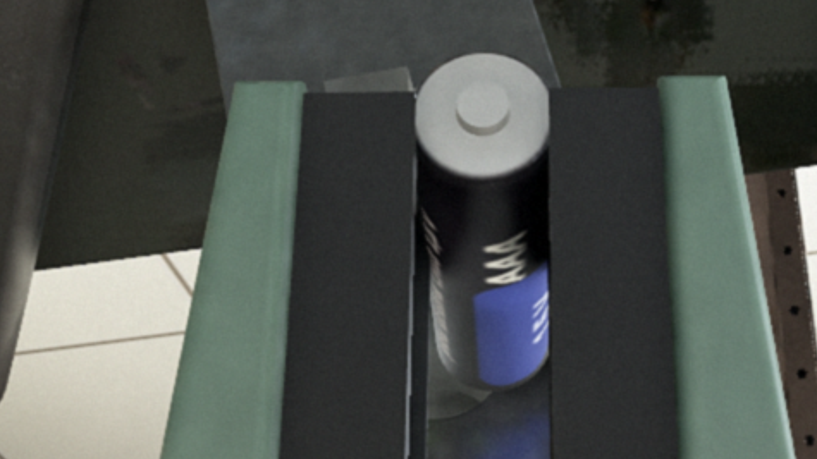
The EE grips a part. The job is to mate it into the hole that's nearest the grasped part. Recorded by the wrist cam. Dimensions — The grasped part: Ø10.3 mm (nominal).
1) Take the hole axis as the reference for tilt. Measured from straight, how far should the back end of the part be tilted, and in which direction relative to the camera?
10°, away from the camera
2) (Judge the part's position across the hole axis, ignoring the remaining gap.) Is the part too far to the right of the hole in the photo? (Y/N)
Y
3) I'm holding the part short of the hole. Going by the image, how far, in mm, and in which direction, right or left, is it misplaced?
5.3 mm, right
